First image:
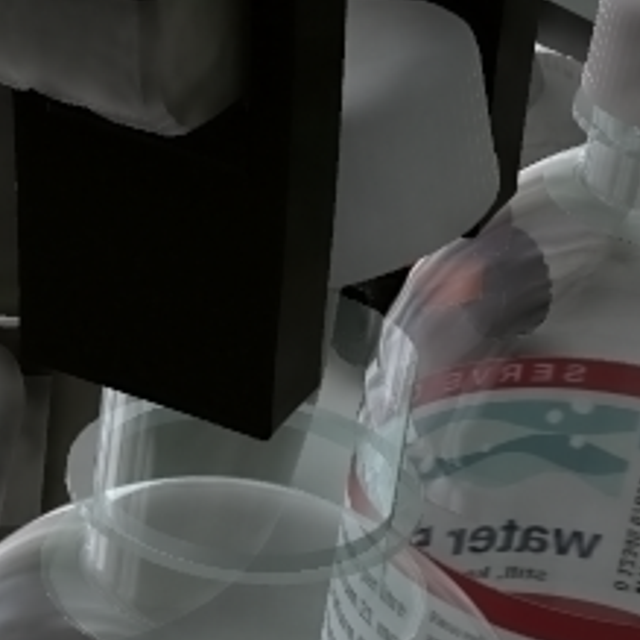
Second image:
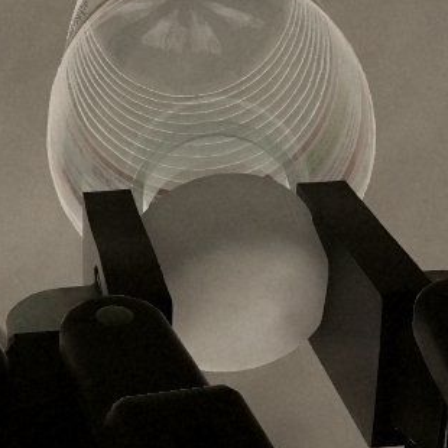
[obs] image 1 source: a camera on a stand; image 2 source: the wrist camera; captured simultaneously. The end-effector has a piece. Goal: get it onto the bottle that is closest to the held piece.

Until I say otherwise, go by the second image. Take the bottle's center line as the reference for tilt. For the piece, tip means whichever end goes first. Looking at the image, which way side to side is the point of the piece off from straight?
Left
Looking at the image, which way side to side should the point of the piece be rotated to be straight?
Right
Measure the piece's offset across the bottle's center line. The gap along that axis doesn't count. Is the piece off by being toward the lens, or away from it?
Toward the lens, 2.1 mm.
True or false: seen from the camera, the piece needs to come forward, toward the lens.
False
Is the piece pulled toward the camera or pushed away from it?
pulled
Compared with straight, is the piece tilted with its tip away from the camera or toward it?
It's tilted with its tip toward the camera.
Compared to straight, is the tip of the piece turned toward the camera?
Yes
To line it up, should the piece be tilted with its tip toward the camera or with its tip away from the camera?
Tilt it 16° with its tip away from the camera.
